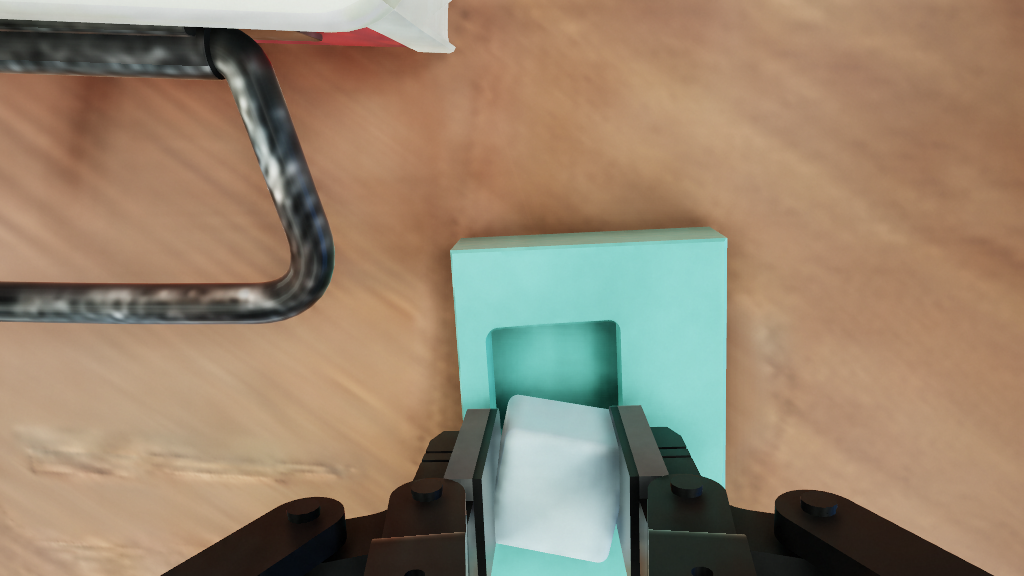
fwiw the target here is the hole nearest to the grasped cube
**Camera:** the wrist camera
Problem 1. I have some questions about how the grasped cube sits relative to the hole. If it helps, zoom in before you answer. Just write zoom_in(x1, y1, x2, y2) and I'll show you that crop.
zoom_in(280, 146, 710, 576)
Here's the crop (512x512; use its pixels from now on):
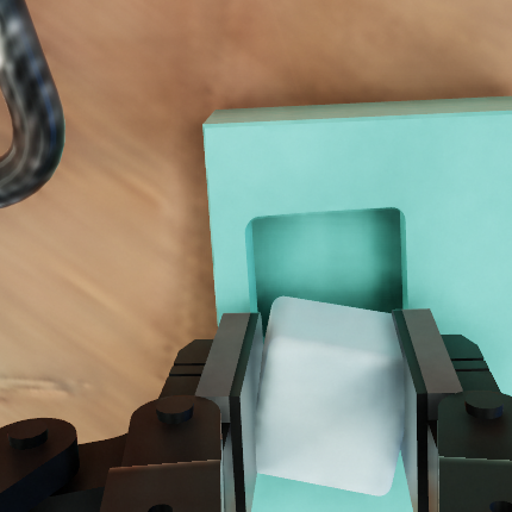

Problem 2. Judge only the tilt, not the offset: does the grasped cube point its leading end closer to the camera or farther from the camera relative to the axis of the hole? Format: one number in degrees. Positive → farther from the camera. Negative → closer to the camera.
1

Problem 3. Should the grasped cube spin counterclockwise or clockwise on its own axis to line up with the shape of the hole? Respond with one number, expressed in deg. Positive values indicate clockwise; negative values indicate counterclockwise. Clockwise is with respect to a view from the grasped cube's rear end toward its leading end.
-14

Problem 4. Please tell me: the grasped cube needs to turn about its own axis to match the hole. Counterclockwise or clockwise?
Counterclockwise

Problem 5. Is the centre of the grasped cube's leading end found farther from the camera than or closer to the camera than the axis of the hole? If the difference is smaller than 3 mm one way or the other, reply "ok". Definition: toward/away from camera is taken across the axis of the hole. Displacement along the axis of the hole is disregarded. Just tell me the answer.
Farther

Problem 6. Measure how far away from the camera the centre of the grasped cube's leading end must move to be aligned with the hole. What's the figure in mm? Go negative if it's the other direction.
-13.2

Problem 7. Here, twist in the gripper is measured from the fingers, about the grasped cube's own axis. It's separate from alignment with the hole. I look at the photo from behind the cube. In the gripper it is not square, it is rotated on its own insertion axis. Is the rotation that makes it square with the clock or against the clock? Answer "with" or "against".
against
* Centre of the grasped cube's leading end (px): (326, 364)
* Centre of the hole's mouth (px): (327, 290)
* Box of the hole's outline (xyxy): [243, 207, 409, 368]
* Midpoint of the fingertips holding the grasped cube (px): (328, 376)
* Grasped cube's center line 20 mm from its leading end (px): (327, 416)
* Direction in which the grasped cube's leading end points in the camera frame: [0.05, -0.20, 0.98]
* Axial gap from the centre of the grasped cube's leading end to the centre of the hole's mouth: 4.4 mm
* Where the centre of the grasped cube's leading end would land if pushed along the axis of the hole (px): (326, 354)
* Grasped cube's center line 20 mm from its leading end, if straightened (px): (326, 417)
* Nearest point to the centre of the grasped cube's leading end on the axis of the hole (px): (327, 298)
